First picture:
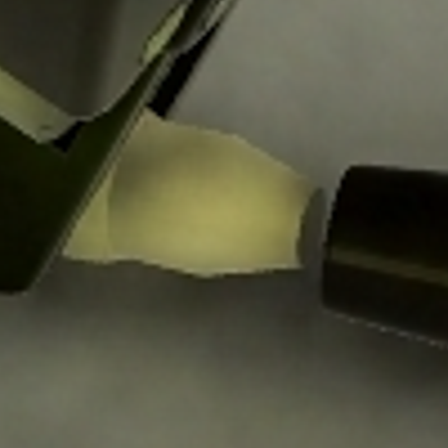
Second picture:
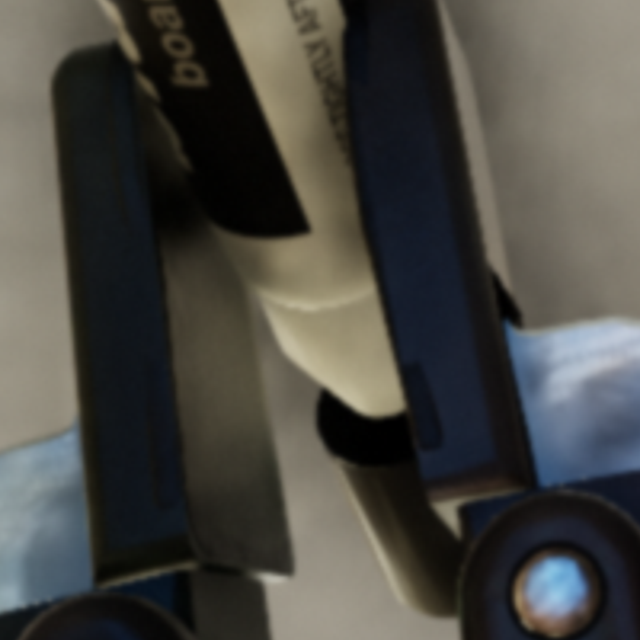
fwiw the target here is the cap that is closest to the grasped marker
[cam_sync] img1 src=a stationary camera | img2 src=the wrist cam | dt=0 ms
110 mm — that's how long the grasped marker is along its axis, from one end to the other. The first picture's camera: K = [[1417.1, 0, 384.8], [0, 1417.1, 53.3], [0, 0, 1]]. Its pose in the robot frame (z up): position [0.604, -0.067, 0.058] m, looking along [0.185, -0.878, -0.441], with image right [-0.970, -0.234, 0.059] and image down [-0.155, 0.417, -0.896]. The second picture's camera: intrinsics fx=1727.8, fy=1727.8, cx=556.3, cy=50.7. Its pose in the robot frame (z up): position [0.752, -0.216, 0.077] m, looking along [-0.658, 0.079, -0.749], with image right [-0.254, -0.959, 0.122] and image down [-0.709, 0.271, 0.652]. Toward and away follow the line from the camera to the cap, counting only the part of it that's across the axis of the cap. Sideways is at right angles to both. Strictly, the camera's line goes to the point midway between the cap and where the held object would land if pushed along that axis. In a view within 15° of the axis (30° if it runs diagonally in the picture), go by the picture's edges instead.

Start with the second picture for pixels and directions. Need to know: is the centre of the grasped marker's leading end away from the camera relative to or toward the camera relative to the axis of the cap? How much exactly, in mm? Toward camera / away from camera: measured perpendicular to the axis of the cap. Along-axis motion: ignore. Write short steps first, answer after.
The second picture: leading end at (387, 378), cap at (394, 399)
The first picture: leading end at (311, 227), cap at (343, 238)
Let g be the gap along the axis, d the offset away from the second picture's camera, and s the offset to the right in the second picture
s ≈ 0.4 mm
In the second picture it looks 1.9 mm out along the axis: 0.66 g + 0.75 d = 1.9
In the first picture it looks 3.3 mm out along the axis: 0.98 g - 0.05 d - 0.18 s = 3.3
Solving: g = 3.4 mm, d = -0.5 mm
Answer: Toward, 0.5 mm

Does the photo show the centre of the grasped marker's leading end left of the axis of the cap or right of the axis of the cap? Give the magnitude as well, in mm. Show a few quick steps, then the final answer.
Leading end at (387, 378), cap at (394, 399)
Gap along the axis ≈ 3.4 mm
Pushed straight in, it lands at (399, 401)
Its miss has a component of 4.2 px right
Scale that way ≈ 11.34 px/mm
Offset = 4.2 / 11.34 = 0.4 mm
Answer: Right, 0.4 mm

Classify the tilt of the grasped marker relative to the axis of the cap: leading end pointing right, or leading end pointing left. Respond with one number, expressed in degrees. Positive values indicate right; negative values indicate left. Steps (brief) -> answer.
Leading end at (387, 378)
30 mm back along its center line: (293, 141)
If it were straight, that would be at (260, 150)
The difference has a component of 33.7 px right
At about 13.2 px/mm, that's 33.7 / 13.2 = 2.6 mm
Its tail end leans asin(2.6 / 30) = 5° that way, so its leading end points left
Answer: -5
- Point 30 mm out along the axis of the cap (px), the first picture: (60, 188)
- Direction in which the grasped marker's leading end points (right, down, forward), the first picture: [0.95, 0.18, -0.26]
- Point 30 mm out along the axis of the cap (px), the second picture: (270, 178)
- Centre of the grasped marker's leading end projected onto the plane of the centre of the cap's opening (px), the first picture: (345, 232)
